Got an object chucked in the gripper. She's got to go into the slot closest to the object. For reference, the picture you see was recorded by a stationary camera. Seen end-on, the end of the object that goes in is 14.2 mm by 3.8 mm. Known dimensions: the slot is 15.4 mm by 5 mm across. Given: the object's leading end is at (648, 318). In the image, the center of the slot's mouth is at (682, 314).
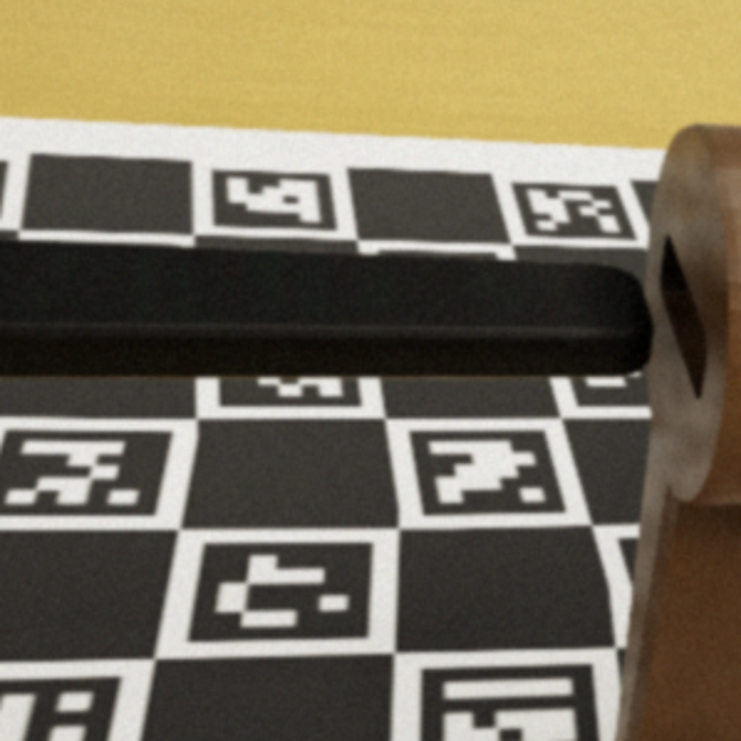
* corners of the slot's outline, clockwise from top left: (666, 227), (709, 345), (699, 407), (658, 286)
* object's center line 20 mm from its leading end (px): (352, 311)
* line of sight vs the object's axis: 78°
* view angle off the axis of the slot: 77°
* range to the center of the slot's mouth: 13.2 cm
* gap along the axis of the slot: 1.4 mm
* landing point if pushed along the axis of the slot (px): (667, 318)
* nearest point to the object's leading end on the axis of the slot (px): (662, 314)

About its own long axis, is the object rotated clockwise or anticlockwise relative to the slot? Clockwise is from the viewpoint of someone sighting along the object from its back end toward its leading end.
anticlockwise

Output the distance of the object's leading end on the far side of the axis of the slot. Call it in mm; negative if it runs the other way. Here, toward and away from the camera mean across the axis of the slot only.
4.9

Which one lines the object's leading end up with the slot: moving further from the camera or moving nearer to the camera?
nearer

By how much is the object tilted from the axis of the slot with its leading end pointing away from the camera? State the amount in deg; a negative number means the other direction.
0

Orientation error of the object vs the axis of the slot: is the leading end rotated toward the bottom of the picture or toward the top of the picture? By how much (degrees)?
1° down
